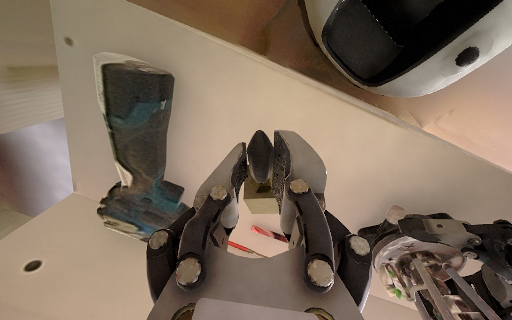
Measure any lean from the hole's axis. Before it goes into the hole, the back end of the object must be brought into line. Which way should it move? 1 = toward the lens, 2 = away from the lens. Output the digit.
1
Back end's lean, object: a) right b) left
a
